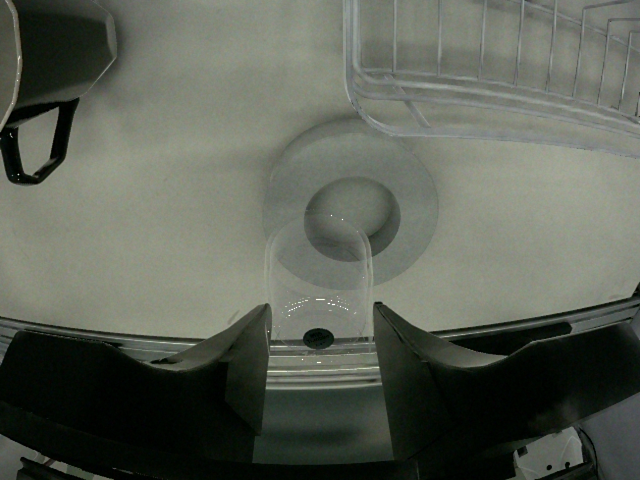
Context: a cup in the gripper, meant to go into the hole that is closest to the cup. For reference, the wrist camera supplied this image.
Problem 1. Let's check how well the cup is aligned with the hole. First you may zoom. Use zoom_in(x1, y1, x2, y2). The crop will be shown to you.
zoom_in(190, 140, 470, 420)
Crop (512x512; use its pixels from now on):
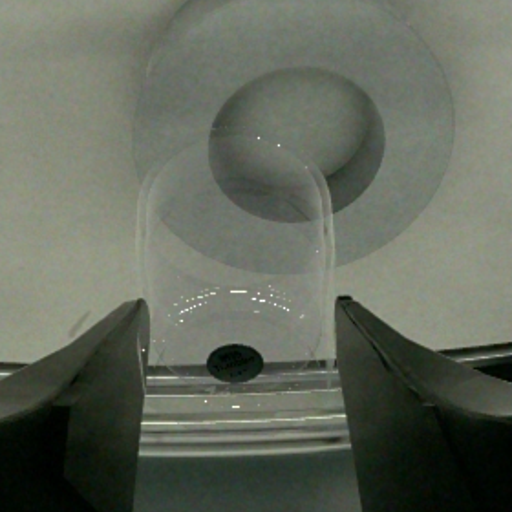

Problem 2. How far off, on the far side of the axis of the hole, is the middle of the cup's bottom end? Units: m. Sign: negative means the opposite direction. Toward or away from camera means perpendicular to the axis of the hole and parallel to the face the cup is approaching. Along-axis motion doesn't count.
0.005

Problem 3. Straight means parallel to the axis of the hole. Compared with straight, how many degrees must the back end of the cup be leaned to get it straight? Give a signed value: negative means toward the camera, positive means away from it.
+4°

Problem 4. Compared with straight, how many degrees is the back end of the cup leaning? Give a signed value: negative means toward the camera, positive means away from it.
-4°

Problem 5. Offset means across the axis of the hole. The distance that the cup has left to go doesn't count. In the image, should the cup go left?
No

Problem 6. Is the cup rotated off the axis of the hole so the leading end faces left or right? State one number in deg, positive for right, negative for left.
0
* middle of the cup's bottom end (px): (234, 216)
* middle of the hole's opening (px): (297, 150)
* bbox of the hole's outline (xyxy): [207, 66, 384, 223]
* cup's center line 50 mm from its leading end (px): (236, 318)
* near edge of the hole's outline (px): (289, 67)
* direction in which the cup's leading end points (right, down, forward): [-0.01, -0.48, 0.88]
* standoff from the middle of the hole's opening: 0.028 m
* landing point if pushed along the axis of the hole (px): (232, 171)
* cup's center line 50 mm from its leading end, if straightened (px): (238, 327)
